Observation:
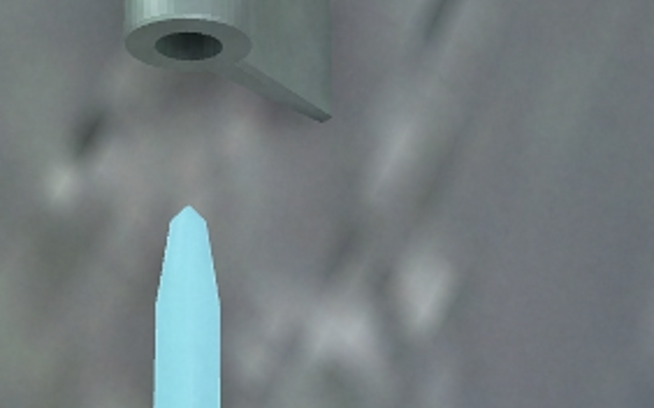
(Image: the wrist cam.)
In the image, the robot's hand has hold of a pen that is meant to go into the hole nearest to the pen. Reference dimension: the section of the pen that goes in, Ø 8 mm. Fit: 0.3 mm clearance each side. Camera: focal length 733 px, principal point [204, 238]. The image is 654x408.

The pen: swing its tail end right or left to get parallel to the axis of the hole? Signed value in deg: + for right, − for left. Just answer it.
0

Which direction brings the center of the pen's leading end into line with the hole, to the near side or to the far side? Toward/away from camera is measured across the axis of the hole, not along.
near side

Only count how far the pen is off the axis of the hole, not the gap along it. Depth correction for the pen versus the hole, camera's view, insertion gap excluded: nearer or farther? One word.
nearer

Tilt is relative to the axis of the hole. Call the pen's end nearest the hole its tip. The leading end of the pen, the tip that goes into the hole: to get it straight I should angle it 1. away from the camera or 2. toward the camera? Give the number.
1

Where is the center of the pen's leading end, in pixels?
[188, 204]

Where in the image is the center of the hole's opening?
[188, 46]

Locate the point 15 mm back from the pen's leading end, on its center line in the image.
[187, 321]

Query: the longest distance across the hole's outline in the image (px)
68 px

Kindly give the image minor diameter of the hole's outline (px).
28 px

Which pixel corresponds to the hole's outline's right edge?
[223, 47]

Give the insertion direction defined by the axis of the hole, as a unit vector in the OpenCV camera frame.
[0.01, -0.99, 0.16]

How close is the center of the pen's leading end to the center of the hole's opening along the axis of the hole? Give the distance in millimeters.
19.8 mm

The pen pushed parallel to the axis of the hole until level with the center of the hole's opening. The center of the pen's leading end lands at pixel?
[190, 58]
